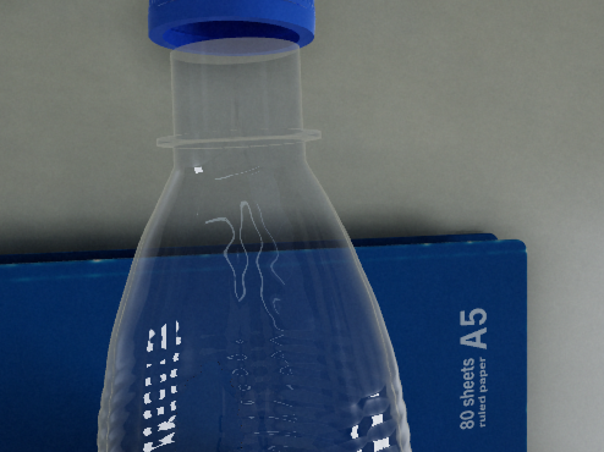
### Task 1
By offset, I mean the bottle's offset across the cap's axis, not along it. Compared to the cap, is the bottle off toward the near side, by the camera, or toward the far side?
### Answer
Toward the far side, 2.6 mm.
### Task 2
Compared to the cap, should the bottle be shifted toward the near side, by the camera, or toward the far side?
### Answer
Toward the near side, 2.6 mm.
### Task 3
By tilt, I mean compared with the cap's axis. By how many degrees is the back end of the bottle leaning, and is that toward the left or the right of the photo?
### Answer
4°, toward the right.
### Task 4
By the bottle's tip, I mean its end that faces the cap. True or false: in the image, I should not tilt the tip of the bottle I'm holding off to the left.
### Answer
True
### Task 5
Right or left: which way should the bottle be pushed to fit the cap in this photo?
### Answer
It should be pushed to the left.
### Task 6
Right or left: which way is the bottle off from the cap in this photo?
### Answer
It's off to the right.
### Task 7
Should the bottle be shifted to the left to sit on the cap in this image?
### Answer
Yes
